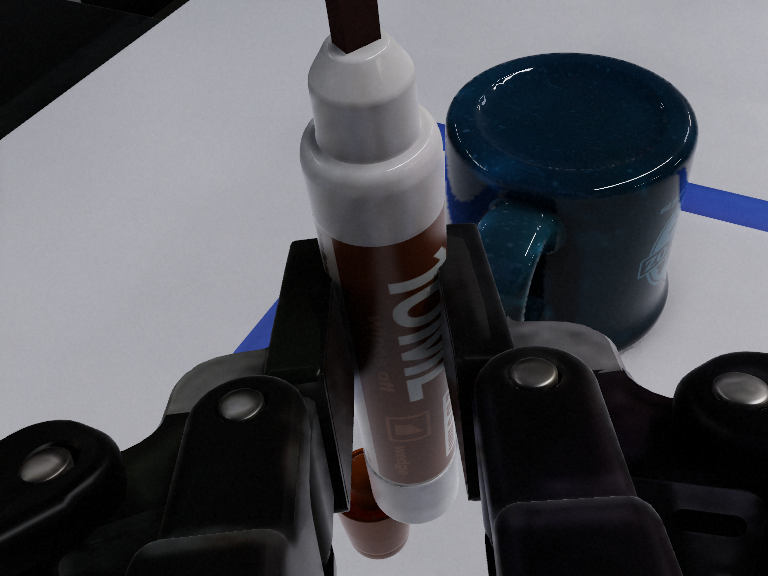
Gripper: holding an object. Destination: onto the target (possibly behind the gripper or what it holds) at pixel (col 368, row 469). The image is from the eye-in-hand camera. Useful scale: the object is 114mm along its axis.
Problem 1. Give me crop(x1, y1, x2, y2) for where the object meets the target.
crop(340, 340, 570, 570)
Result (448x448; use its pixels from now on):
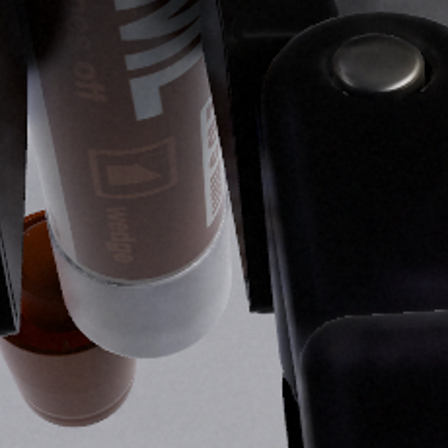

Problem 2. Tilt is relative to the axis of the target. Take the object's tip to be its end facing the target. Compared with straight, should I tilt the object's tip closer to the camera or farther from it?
Closer to the camera.

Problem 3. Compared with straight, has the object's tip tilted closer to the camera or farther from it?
Farther from the camera.

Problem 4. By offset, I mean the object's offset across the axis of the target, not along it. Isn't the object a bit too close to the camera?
Yes

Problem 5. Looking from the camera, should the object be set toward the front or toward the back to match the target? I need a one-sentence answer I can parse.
It should be set toward the back.

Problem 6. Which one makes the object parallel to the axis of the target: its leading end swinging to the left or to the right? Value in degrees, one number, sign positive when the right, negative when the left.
-1

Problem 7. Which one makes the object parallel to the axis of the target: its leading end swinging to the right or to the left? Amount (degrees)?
left, 1°
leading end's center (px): (146, 279)
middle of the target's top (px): (56, 252)
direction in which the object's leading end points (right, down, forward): [0.09, 0.64, 0.76]
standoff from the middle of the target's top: 3.8 mm
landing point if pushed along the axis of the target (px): (148, 297)
